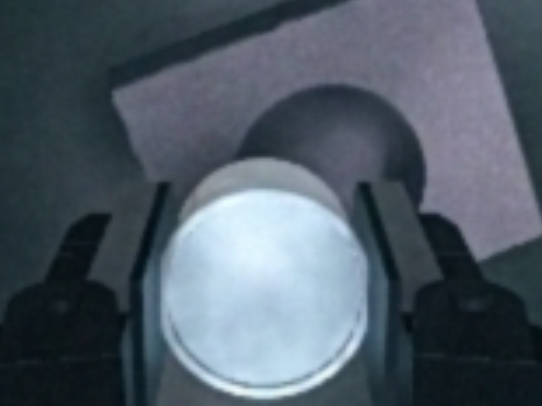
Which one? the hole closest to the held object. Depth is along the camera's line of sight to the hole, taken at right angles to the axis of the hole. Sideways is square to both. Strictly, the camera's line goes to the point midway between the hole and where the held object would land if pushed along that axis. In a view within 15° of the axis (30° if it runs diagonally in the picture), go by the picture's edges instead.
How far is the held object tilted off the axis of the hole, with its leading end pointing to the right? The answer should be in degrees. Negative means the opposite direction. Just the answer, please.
6
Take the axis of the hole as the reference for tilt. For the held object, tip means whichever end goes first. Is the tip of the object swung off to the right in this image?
Yes.
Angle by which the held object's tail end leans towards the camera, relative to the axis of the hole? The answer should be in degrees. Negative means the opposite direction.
6
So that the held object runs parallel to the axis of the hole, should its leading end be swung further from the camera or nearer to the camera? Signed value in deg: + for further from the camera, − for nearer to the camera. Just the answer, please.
-6
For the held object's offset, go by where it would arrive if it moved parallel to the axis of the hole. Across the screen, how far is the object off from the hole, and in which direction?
14.6 mm to the left
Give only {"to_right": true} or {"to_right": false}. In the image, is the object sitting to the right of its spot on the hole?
{"to_right": false}
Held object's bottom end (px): (262, 242)
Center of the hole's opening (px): (329, 182)
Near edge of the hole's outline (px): (282, 98)
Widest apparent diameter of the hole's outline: 200 px
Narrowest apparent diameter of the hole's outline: 186 px
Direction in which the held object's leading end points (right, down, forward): [-0.02, -0.18, 0.98]
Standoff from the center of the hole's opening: 14.0 mm
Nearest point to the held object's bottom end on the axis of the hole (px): (348, 208)
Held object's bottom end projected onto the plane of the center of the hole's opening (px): (250, 213)
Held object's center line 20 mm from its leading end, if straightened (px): (284, 292)
